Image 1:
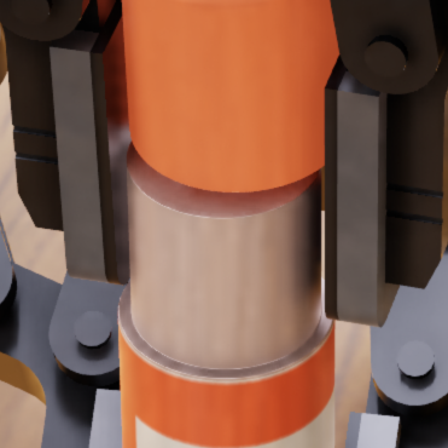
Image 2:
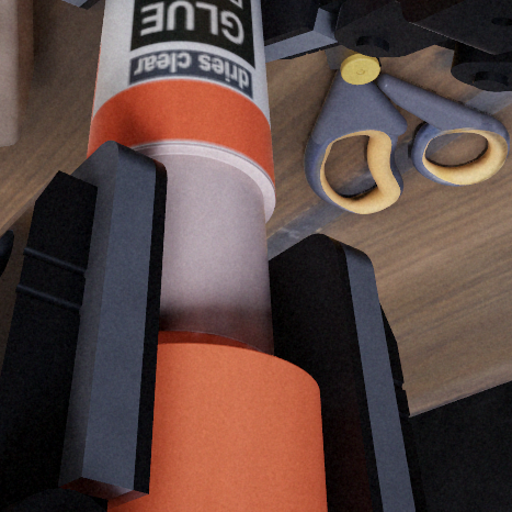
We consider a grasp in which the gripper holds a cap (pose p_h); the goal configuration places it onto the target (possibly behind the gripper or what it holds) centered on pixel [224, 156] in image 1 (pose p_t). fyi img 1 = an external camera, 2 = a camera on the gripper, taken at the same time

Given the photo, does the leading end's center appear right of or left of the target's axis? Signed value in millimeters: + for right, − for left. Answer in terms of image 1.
2.0

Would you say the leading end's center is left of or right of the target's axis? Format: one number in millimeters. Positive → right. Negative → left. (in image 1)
2.0

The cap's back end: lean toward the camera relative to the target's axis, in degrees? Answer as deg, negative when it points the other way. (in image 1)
1

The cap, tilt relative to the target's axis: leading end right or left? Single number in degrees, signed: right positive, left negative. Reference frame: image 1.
2

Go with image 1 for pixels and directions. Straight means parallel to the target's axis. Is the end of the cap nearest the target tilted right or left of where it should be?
right

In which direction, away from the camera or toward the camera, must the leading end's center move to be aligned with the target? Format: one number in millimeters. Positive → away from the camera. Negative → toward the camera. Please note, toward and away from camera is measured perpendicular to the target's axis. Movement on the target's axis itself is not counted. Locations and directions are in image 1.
-3.1
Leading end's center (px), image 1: [240, 122]
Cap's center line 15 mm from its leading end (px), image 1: [235, 24]
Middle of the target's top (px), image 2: [175, 373]
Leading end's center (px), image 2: [200, 390]
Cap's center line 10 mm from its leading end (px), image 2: [196, 486]
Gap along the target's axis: 2.8 mm
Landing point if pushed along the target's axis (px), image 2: [200, 366]
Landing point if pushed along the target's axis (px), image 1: [240, 140]

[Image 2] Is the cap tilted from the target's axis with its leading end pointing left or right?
Right
